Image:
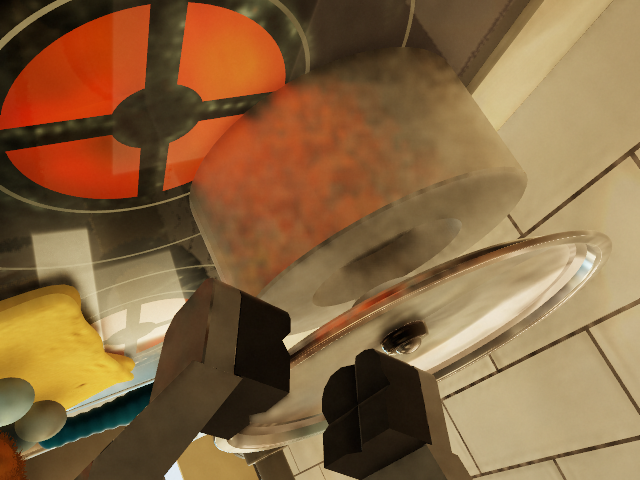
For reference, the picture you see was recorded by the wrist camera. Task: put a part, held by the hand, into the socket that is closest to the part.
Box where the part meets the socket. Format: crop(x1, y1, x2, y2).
crop(240, 120, 600, 480)
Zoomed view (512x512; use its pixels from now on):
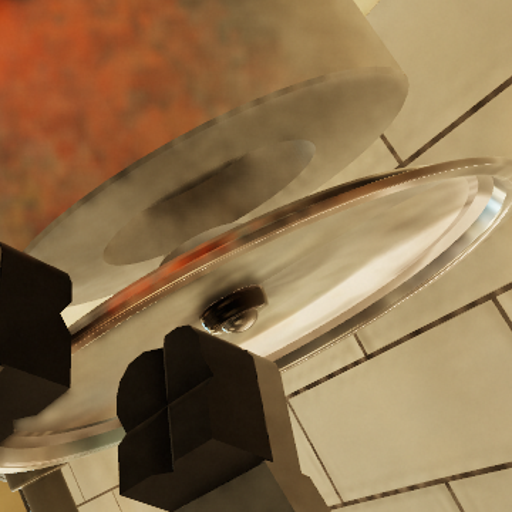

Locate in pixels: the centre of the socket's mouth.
[209, 207]

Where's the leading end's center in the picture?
[203, 250]

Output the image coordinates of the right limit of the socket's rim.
[315, 149]

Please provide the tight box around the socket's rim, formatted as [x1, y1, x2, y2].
[103, 139, 315, 265]

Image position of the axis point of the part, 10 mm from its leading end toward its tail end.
[231, 302]

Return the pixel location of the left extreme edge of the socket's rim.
[106, 262]

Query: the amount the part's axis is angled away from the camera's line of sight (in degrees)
72

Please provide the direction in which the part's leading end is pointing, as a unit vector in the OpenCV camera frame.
[-0.40, -0.80, 0.44]

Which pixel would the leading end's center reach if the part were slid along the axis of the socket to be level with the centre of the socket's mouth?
[184, 216]

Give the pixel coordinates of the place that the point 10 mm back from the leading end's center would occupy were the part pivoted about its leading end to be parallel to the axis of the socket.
[232, 303]

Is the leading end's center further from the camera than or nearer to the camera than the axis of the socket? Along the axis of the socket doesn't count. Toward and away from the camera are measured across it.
nearer

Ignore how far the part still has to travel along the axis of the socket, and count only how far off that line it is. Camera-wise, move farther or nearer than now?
Farther

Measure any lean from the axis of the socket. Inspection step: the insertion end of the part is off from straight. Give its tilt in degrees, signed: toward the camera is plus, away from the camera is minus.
-7°

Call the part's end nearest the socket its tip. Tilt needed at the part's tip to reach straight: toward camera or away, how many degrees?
Toward, 7°
